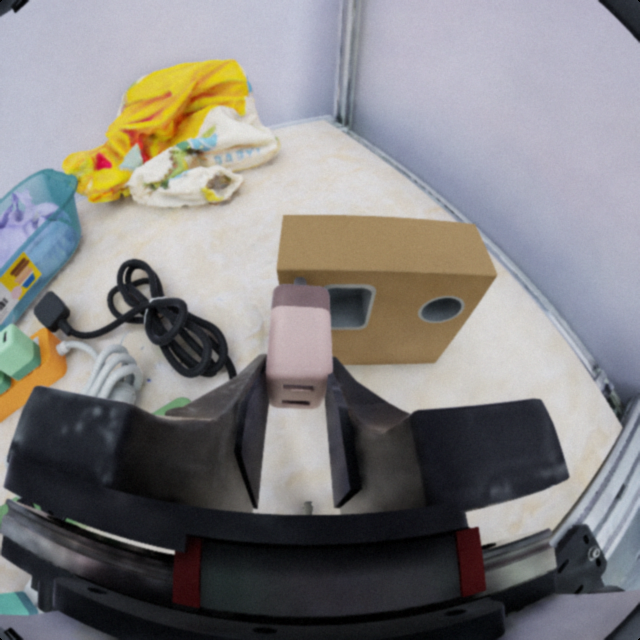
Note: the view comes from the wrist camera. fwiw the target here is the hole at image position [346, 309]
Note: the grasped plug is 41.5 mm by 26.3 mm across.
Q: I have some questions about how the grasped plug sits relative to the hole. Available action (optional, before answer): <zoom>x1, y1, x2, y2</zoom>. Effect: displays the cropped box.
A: <zoom>160, 220, 430, 490</zoom>
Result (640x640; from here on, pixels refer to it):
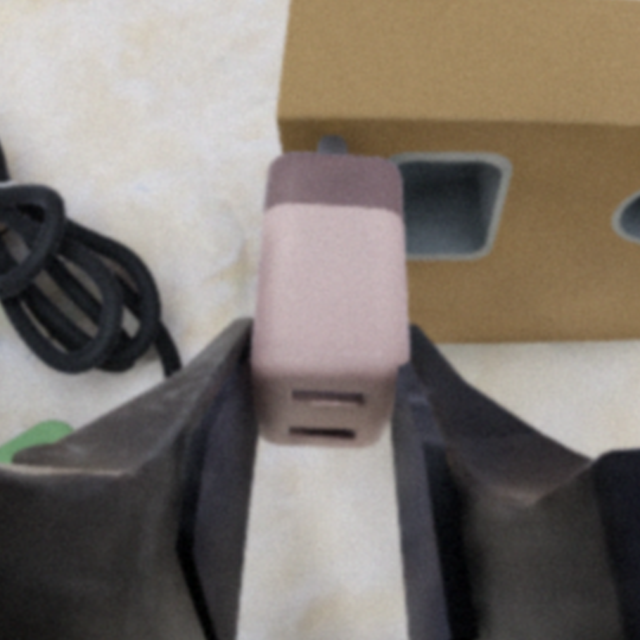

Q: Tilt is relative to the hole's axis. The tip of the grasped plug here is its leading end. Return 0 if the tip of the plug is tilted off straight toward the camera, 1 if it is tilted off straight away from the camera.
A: 1

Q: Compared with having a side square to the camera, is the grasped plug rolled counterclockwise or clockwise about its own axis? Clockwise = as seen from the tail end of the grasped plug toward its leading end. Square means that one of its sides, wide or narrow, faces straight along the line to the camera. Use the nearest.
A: clockwise

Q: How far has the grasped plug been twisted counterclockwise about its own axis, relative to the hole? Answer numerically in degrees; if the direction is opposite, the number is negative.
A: -7

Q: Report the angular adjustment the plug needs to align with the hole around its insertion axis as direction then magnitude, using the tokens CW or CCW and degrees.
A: CCW 7

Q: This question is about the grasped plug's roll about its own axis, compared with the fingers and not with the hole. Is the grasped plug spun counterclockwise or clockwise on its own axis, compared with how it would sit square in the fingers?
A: clockwise

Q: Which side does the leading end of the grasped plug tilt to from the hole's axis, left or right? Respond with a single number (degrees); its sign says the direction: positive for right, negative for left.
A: -1

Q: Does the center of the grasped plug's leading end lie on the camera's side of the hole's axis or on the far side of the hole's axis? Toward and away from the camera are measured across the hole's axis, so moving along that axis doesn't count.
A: camera's side

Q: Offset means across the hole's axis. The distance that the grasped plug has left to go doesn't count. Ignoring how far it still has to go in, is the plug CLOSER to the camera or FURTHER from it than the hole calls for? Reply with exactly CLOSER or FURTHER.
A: CLOSER

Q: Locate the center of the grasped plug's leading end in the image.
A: (330, 155)

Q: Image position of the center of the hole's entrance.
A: (441, 212)

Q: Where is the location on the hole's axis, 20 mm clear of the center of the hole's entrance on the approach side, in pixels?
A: (445, 280)

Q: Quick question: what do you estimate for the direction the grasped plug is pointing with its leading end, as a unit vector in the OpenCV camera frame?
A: [-0.02, -0.82, 0.57]

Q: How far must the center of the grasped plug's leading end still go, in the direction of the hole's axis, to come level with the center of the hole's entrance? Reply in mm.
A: 1.9 mm

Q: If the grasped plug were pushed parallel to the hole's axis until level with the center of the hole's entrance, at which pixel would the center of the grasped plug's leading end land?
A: (330, 149)

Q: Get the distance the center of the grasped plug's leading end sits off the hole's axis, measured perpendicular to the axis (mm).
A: 37.2
